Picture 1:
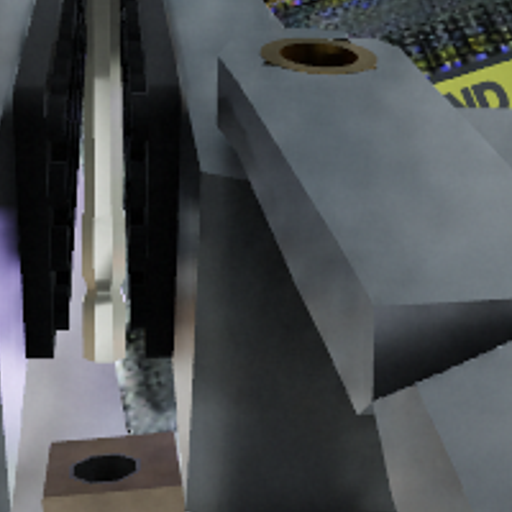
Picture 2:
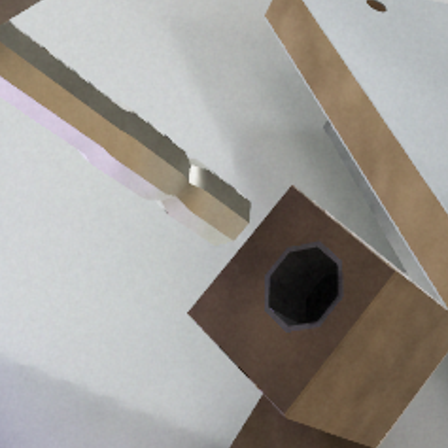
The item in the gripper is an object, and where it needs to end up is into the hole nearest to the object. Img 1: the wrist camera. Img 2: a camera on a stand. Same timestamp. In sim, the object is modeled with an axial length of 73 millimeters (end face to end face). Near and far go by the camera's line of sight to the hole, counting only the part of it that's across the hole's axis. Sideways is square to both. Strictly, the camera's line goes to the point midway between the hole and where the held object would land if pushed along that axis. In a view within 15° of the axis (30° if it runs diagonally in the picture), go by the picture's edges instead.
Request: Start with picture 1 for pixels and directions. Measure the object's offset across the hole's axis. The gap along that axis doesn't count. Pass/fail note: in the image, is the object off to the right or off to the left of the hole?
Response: Off to the right

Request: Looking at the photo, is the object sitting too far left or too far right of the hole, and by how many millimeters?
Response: Too far right, 2 mm

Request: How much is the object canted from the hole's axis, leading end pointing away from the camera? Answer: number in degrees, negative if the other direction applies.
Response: +1

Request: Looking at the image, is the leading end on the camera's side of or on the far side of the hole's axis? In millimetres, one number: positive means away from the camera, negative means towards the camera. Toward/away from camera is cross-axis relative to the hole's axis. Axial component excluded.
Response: -2

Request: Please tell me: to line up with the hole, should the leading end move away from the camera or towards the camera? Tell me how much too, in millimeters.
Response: away, 2 mm

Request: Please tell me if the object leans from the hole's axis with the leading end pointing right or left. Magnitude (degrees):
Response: left, 5 deg

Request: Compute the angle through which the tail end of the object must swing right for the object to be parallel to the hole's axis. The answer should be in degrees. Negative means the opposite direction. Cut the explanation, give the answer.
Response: -5
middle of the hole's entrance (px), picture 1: [104, 468]
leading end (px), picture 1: [104, 355]
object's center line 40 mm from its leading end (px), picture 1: [102, 69]
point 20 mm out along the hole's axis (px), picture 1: [90, 340]
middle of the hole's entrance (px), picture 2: [303, 285]
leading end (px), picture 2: [226, 218]
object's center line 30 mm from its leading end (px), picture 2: [28, 75]
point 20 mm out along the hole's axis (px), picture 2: [217, 233]
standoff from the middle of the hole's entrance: 18 mm
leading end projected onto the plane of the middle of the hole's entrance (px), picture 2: [302, 267]
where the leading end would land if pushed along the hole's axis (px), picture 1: [116, 471]

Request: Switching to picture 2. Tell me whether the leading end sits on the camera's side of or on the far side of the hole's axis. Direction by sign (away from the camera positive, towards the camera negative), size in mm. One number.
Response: +2

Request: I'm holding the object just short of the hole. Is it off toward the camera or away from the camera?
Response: It's off away from the camera.

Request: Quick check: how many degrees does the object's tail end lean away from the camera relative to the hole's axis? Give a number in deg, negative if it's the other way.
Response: +5

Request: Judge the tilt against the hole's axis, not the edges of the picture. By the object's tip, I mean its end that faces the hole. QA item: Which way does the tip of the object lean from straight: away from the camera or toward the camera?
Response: The tip leans 5° toward the camera.
